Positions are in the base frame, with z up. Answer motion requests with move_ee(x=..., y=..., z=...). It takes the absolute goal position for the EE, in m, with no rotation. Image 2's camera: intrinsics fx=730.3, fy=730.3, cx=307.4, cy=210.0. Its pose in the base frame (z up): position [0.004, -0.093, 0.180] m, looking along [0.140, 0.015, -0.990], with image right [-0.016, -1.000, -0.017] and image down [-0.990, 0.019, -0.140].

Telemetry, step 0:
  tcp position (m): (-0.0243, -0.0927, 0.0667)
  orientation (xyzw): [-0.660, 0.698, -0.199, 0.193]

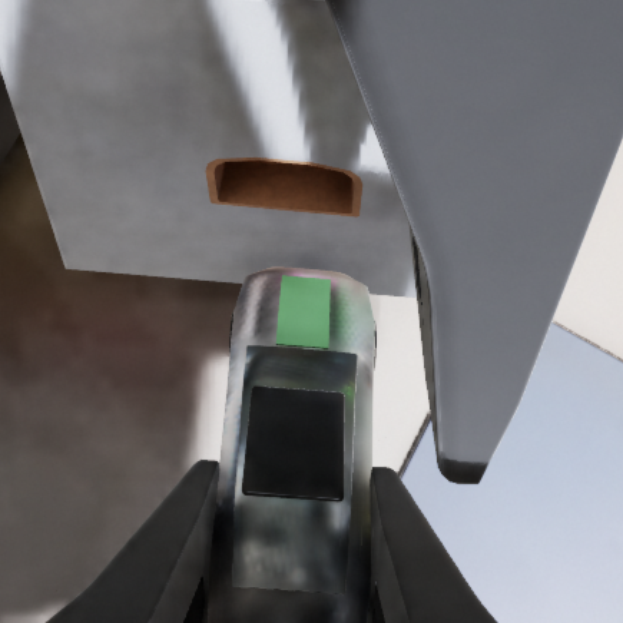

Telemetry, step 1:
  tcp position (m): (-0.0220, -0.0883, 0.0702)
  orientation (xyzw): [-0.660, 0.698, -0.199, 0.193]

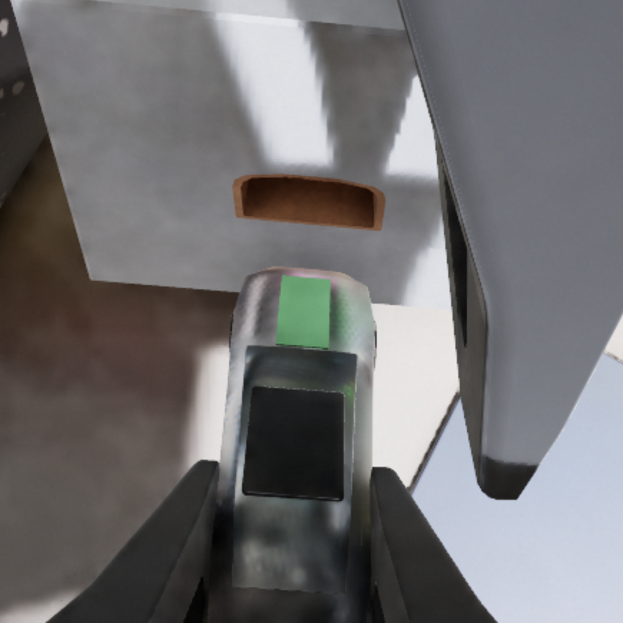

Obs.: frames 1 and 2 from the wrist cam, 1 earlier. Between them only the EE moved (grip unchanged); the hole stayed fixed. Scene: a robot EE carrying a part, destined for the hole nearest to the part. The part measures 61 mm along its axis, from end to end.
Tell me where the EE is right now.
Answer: (-0.0220, -0.0883, 0.0702)
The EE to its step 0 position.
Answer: move_ee(x=-0.0243, y=-0.0927, z=0.0667)
